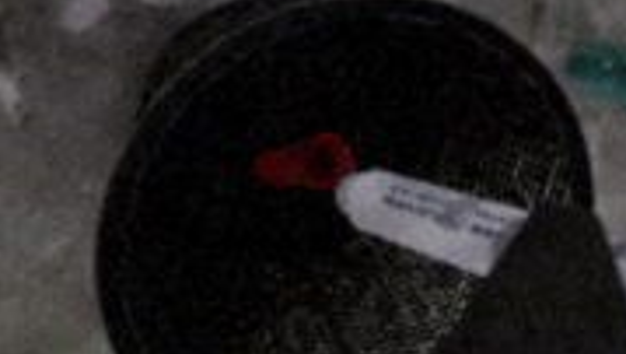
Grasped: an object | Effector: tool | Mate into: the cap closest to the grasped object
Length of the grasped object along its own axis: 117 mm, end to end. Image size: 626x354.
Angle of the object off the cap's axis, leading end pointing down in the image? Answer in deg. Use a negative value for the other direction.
-13
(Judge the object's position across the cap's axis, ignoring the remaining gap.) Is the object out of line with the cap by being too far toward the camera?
Yes
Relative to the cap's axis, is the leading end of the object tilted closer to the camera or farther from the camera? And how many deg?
1 degree closer
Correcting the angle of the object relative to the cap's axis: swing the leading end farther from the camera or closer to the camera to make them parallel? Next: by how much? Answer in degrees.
1 degree farther
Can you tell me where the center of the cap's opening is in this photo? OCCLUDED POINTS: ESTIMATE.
(328, 160)
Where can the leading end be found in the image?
(334, 187)
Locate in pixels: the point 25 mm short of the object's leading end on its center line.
(399, 209)
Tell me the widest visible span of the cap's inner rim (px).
49
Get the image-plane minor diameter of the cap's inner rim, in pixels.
43
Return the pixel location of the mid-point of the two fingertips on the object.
(587, 229)
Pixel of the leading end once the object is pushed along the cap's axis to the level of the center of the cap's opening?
(312, 189)
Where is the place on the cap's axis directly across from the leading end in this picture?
(351, 157)
